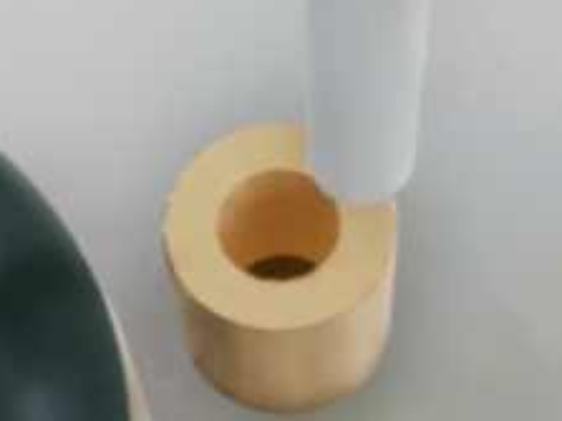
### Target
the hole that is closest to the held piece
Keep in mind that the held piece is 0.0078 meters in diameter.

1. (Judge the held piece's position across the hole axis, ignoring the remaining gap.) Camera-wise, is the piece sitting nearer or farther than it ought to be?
nearer
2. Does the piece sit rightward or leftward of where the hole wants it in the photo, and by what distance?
Rightward, 6.8 mm
